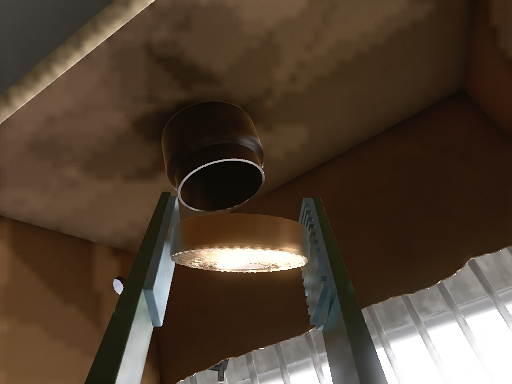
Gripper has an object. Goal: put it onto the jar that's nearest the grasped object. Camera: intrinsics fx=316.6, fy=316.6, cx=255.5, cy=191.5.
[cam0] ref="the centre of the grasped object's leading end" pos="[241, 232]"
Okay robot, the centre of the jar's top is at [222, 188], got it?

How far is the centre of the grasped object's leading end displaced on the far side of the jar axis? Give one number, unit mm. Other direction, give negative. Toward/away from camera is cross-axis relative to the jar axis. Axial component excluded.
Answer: -21
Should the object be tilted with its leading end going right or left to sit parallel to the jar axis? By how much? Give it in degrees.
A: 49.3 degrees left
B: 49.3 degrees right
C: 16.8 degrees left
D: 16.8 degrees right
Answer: C
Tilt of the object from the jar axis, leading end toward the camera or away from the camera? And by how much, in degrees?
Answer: Toward, 11.1 degrees
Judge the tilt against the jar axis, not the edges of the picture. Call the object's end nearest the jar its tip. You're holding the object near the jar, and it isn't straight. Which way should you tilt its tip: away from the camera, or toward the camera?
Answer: away
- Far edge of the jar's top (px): [228, 209]
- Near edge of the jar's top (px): [214, 161]
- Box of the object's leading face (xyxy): [173, 212, 308, 246]
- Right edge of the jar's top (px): [265, 176]
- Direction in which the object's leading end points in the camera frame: [0.01, -0.93, 0.36]
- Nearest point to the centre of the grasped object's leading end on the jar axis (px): [240, 252]
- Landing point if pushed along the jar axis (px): [221, 162]
